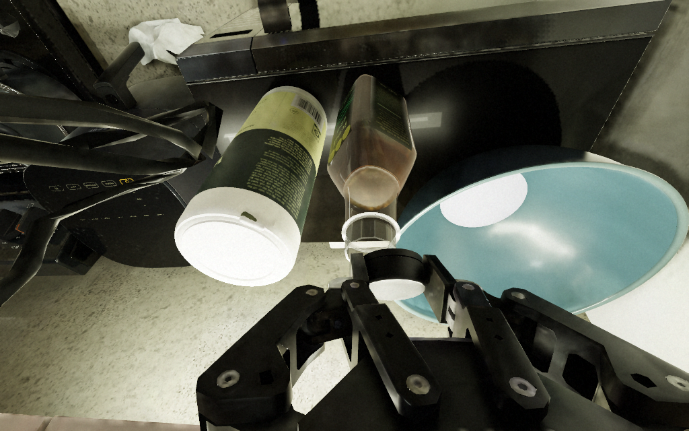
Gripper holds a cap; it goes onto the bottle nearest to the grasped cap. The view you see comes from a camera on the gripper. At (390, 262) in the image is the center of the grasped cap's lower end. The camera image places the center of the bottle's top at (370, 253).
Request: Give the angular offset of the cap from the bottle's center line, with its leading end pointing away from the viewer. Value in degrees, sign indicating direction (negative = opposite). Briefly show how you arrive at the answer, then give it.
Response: If it were straight, the cap would be seen about 54° from end-on
It's seen about 65° from end-on
Its tail end leans 65 - 54 = 11° away from the viewer, so its leading end points toward the viewer
=> -11
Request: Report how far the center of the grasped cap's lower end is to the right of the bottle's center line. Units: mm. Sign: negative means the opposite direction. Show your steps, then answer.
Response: Leading end at (390, 262), bottle at (370, 253)
Gap along the axis ≈ 5.8 mm
Pushed straight on, it lands at (389, 254)
Its miss has a component of 19.2 px to the right
Scale that way ≈ 1.61 px/mm
Offset = 19.2 / 1.61 = 11.9 mm
=> 11.9
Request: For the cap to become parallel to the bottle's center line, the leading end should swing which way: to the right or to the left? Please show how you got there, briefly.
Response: Leading end at (390, 262)
10 mm back along its center line: (391, 277)
If it were straight, that would be at (390, 276)
The difference has a component of 0.9 px to the right
At about 1.72 px/mm, that's 0.9 / 1.72 = 0.5 mm
Its tail end leans asin(0.5 / 10) = 3° that way, so its leading end points to the left
=> right
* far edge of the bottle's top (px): (371, 269)
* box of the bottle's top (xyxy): [344, 236, 396, 269]
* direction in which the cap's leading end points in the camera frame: [0.00, -0.82, 0.57]
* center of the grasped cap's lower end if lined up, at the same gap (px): (370, 261)
